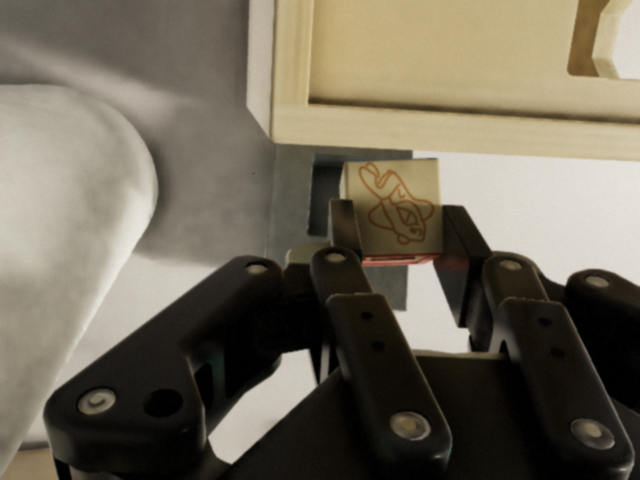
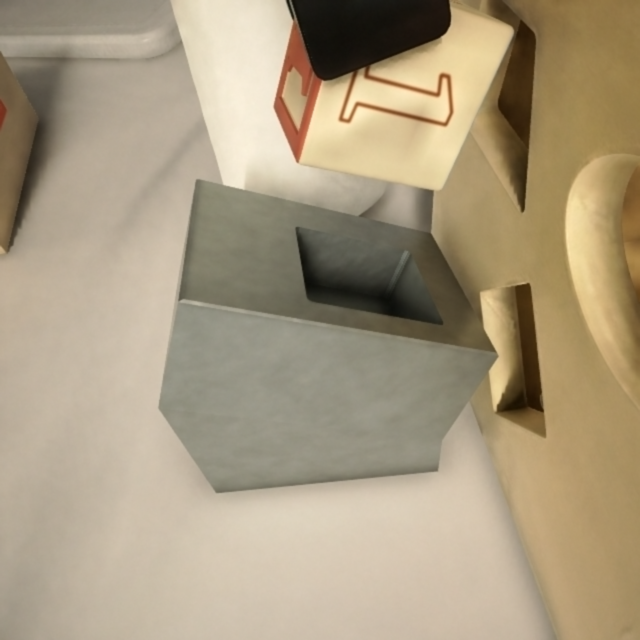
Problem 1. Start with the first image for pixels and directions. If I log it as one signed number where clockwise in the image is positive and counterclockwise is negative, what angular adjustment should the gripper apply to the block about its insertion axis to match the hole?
5°
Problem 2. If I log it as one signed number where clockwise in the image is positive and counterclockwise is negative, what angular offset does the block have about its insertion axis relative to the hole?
-5°
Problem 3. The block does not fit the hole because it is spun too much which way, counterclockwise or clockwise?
counterclockwise
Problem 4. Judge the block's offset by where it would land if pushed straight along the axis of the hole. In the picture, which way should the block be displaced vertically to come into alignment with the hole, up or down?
Up
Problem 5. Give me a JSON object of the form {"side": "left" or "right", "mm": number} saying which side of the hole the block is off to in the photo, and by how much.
{"side": "right", "mm": 8.6}
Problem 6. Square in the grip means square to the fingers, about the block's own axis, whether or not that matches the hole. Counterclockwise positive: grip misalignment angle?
+4°
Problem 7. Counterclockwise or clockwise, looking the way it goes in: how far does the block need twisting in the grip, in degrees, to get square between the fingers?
clockwise, 4 degrees
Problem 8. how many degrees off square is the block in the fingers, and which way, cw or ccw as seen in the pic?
4° ccw
